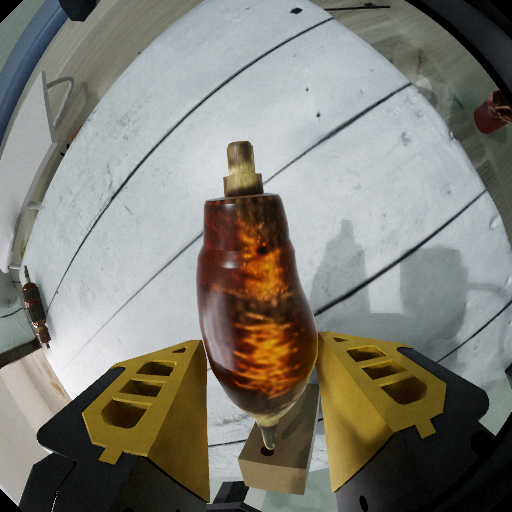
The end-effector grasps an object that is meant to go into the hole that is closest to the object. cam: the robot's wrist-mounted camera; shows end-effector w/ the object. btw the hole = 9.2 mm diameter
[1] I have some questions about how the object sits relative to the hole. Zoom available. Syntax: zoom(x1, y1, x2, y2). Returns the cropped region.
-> zoom(240, 380, 340, 480)
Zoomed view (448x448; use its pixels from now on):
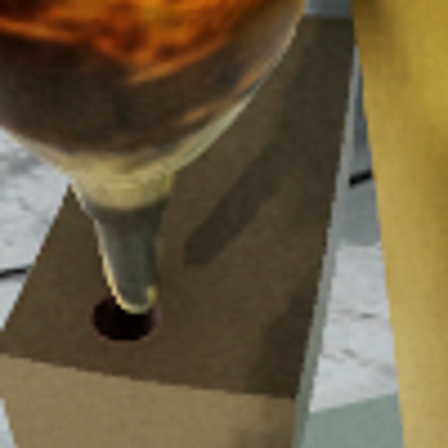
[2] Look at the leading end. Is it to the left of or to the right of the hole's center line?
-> Right
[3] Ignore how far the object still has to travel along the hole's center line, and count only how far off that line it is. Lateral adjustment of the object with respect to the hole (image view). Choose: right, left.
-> Left
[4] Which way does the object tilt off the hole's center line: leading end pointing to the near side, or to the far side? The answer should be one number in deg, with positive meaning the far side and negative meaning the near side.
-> 10
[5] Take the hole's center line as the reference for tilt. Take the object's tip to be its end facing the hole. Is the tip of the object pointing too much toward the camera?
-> No
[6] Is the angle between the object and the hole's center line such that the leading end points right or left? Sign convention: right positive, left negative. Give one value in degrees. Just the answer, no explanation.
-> 1
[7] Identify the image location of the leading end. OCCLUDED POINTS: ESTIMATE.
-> (137, 296)
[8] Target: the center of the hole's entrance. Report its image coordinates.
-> (125, 316)
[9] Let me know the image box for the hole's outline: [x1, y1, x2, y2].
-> [91, 292, 160, 342]
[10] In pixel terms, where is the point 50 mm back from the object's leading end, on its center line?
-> (107, 86)
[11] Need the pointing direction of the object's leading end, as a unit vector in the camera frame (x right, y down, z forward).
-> [0.10, 0.95, 0.30]
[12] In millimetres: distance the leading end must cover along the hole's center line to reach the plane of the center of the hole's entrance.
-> 4.6 mm
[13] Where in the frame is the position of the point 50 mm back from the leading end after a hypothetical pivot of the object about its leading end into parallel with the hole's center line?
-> (109, 29)
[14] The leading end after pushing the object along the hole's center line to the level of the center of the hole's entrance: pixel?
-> (139, 315)
